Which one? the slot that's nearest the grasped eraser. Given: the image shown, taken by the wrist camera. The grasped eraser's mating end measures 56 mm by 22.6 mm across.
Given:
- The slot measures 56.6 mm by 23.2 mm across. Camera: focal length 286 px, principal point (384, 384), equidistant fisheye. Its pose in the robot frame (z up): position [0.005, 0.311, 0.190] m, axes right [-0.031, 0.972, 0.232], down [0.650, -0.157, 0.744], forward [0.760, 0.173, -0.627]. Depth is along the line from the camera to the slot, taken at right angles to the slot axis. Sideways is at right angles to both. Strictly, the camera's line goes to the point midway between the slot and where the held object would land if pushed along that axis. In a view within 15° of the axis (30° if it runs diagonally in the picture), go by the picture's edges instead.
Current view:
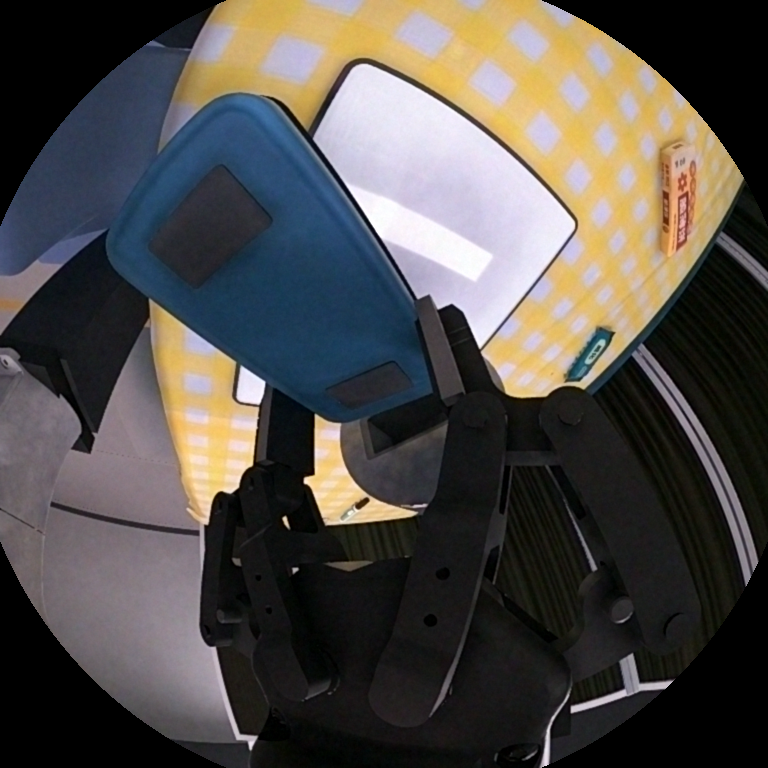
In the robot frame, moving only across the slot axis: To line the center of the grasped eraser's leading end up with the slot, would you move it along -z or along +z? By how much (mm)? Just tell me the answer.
3 mm -z

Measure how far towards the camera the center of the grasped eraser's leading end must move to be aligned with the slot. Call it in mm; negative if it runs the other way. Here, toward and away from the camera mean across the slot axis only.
-4

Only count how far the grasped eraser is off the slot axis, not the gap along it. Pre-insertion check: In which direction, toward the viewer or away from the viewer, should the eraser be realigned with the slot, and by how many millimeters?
Away from the viewer, 4 mm

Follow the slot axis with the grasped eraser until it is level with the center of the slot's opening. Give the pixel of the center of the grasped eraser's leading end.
(419, 418)

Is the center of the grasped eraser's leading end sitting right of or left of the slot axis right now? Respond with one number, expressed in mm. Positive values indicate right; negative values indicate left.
0

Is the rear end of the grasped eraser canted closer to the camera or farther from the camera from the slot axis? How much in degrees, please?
1 degree closer

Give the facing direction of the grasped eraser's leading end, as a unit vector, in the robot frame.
[0.86, 0.51, -0.02]

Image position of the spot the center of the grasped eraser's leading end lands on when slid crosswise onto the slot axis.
(384, 382)

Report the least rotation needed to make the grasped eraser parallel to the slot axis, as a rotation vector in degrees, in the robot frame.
[1, -1, 0]

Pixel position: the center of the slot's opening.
(414, 414)

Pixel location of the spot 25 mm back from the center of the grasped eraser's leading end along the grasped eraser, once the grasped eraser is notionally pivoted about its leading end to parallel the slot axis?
(358, 354)

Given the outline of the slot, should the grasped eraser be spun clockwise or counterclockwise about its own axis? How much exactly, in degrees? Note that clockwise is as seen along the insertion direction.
8 degrees counterclockwise

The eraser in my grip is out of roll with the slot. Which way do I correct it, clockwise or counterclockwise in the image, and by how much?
Counterclockwise, by 8°.

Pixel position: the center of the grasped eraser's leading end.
(389, 386)

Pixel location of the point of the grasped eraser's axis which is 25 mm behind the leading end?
(358, 355)

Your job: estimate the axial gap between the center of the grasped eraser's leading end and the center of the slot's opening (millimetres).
35

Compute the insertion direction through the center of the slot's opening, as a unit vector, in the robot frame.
[0.86, 0.51, 0.00]

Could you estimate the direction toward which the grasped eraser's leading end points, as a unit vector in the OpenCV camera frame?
[0.46, 0.46, 0.76]

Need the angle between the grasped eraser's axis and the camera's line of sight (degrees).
40

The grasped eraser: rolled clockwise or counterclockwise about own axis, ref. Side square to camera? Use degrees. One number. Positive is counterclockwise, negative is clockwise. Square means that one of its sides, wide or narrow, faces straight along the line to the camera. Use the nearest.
-29

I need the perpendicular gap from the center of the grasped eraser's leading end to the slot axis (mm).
4
